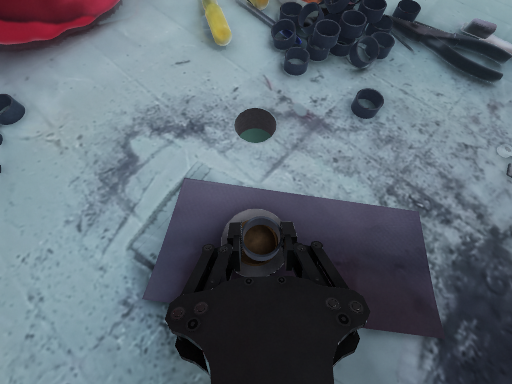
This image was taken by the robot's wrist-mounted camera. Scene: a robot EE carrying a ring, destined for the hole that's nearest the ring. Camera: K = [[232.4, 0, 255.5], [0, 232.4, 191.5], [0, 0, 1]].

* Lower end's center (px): [260, 241]
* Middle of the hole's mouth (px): [255, 241]
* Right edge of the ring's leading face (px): [280, 241]
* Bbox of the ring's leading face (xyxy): [241, 222, 280, 261]
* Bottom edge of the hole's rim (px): [255, 263]
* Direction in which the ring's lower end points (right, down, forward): [-0.01, 0.46, 0.89]
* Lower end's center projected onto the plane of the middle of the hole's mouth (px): [260, 241]
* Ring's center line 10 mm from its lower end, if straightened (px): [261, 238]
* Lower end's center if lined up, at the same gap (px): [255, 240]
